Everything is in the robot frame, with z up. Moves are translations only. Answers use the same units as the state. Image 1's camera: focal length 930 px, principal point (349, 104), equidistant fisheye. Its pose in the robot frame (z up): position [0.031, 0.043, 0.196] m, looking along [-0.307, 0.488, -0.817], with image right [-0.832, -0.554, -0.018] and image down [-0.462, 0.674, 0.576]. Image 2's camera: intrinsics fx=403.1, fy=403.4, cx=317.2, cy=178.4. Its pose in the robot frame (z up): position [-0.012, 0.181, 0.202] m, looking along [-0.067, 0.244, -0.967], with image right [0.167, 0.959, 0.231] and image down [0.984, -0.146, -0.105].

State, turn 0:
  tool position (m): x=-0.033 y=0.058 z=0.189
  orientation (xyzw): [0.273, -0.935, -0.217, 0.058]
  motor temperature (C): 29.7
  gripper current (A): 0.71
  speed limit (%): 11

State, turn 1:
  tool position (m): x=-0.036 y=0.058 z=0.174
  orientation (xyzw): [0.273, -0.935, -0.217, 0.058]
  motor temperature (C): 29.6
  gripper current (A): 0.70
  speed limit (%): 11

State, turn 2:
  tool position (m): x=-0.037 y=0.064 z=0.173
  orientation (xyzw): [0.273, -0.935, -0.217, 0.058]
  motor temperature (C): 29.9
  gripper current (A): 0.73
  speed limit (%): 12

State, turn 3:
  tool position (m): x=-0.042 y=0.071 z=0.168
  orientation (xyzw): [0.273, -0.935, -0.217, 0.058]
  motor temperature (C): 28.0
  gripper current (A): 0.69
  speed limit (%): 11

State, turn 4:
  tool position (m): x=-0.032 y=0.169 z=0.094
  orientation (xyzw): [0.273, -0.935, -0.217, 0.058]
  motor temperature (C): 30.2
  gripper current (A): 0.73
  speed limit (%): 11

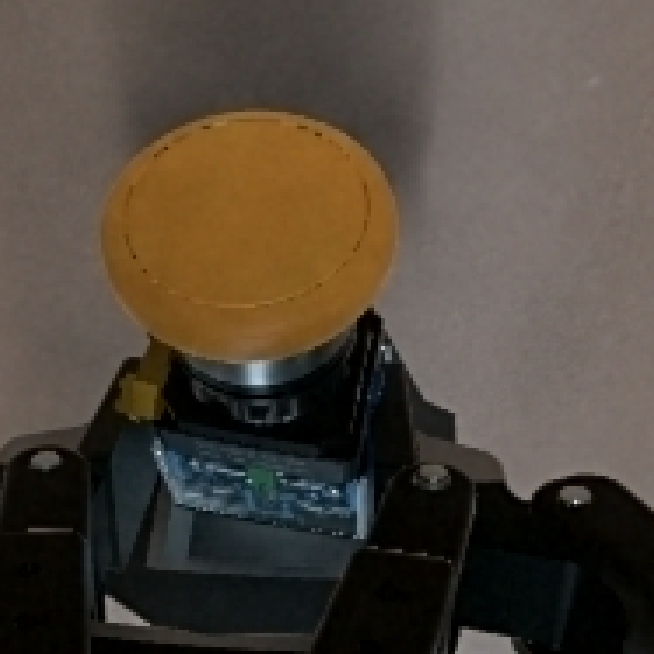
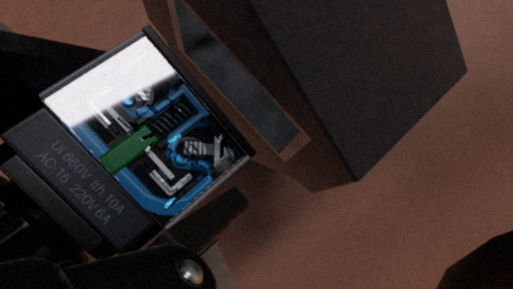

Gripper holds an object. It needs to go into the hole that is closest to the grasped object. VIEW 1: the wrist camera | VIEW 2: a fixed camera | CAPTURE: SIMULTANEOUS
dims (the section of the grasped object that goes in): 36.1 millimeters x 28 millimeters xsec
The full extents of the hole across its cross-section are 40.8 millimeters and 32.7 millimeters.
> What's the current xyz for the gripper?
x=-0.032 y=0.169 z=0.094

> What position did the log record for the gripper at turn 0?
x=-0.033 y=0.058 z=0.189
